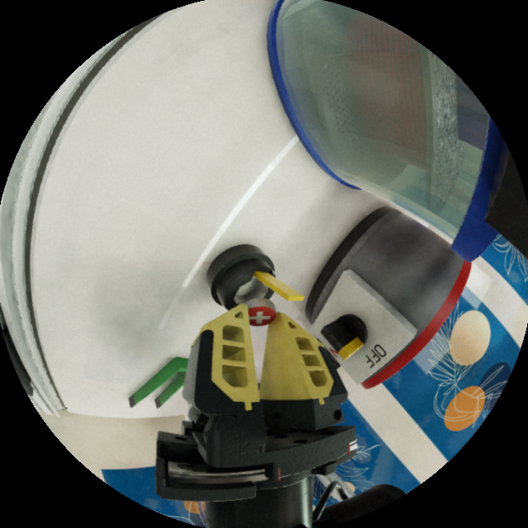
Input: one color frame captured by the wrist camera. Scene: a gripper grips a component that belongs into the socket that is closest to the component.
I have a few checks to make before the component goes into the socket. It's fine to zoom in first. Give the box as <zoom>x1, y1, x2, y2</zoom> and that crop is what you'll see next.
<zoom>200, 260, 300, 360</zoom>
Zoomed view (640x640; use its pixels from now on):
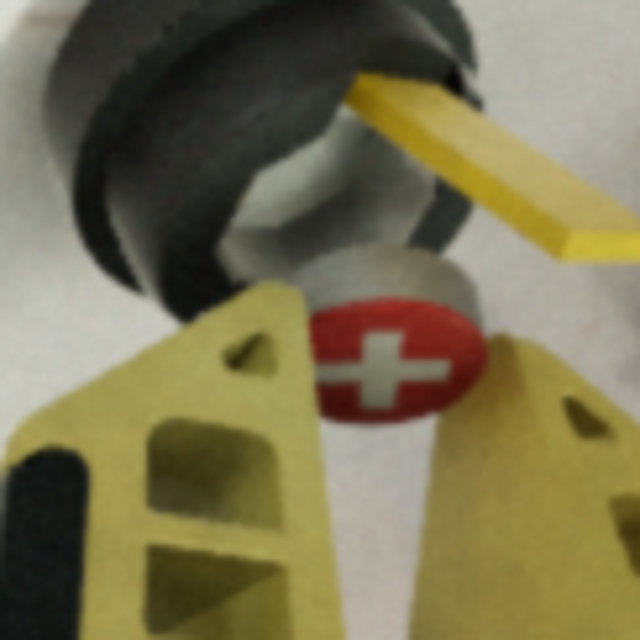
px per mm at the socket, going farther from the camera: 5.4
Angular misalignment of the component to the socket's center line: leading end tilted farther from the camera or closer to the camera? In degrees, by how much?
8.2° farther
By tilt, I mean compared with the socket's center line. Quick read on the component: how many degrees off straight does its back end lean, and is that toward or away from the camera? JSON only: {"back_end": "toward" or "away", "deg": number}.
{"back_end": "toward", "deg": 8.2}
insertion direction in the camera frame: [-0.49, -0.57, 0.67]
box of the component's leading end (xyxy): [270, 241, 478, 367]
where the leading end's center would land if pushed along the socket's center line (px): (326, 235)
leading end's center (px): (374, 308)
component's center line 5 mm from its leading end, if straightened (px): (397, 343)
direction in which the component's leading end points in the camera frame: [-0.09, -0.64, 0.76]
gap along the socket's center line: 11 mm
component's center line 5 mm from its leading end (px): (378, 347)
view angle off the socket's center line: 53.7°
